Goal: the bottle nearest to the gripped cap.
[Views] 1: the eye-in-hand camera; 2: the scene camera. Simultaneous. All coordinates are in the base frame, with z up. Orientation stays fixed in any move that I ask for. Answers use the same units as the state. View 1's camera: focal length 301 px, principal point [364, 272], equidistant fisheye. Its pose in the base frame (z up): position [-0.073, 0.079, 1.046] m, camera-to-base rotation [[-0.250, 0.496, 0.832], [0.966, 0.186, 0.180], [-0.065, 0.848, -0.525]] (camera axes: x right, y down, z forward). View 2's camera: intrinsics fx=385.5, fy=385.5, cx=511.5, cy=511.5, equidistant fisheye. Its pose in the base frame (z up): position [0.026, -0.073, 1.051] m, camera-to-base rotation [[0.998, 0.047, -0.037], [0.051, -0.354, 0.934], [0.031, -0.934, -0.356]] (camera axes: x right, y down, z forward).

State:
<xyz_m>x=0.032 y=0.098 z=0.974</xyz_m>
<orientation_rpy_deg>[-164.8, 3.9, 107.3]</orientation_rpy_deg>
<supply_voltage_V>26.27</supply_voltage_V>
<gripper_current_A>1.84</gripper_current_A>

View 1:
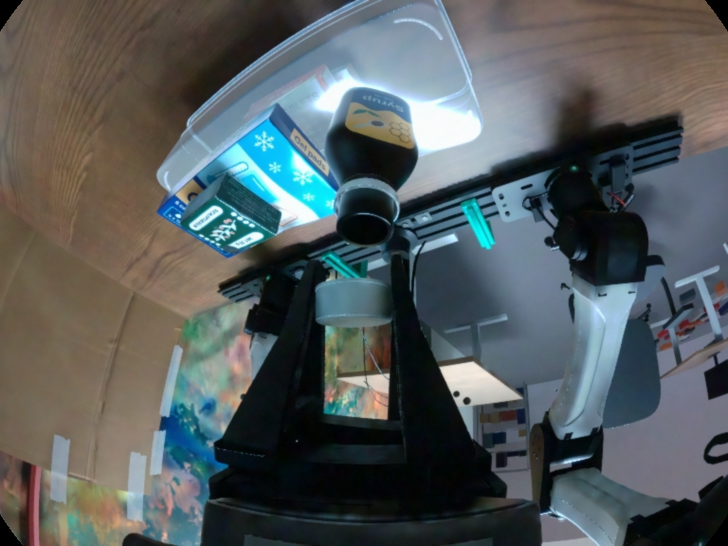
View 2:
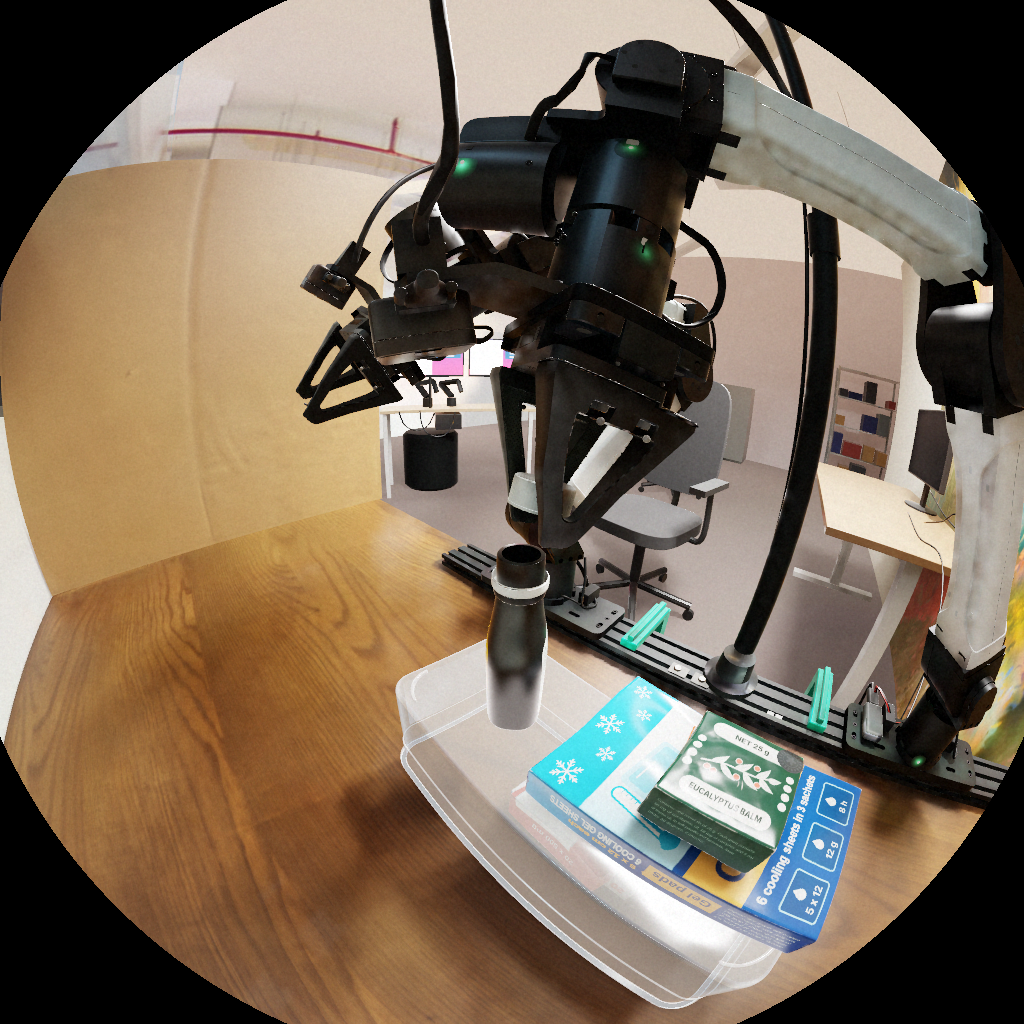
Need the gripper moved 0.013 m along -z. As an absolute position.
x=0.032 y=0.098 z=0.961

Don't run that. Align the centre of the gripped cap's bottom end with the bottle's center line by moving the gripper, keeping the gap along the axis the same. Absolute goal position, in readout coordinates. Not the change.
x=0.025 y=0.099 z=0.974

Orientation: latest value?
[-164.8, 3.9, 107.3]
